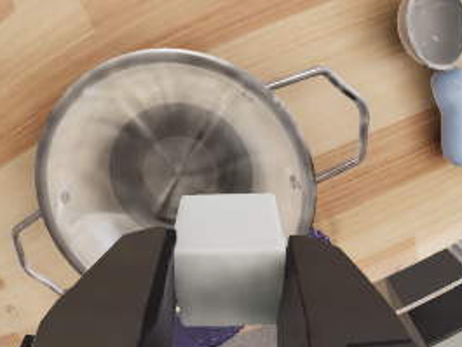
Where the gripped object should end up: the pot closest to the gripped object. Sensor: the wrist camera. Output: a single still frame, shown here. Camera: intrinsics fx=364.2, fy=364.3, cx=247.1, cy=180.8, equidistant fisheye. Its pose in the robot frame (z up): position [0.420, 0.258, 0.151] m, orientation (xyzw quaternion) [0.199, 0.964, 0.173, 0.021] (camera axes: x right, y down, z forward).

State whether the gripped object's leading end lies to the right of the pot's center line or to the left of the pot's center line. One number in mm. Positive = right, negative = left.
20
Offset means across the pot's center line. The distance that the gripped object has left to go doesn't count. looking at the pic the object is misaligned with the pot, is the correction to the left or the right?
to the left
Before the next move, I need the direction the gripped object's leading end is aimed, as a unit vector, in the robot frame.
[-0.04, -0.13, -0.99]
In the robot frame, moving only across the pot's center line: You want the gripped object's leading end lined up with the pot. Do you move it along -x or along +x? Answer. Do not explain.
+x
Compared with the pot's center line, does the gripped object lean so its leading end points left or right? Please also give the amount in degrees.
Left, 3 degrees
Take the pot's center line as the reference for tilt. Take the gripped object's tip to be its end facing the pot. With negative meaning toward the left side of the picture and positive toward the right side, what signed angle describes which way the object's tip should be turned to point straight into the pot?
+3°
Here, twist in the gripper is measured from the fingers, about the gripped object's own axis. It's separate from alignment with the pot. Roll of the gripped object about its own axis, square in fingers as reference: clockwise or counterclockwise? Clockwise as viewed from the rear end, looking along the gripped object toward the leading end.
Counterclockwise
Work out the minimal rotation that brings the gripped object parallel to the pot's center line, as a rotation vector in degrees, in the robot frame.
[7, -2, 0]
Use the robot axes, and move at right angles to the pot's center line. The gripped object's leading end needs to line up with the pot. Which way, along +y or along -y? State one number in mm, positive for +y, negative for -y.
-8
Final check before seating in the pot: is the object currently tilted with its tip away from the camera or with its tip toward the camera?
It is tilted with its tip 7° toward the camera.
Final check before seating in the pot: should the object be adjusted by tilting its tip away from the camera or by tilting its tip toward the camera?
It should be adjusted by tilting its tip 7° away from the camera.
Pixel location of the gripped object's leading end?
[228, 230]
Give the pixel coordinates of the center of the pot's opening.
[166, 201]
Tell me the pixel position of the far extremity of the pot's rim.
[146, 305]
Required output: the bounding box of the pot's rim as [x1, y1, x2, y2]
[43, 60, 304, 309]
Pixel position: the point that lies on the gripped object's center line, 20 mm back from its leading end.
[229, 281]
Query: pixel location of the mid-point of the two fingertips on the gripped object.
[229, 252]
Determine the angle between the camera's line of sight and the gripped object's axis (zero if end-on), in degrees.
36 degrees
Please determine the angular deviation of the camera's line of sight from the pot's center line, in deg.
26 degrees
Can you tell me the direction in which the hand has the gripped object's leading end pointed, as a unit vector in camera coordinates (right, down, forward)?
[-0.04, -0.47, 0.88]
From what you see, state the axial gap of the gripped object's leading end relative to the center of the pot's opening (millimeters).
20 mm
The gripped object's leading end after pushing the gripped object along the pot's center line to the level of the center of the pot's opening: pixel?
[230, 202]
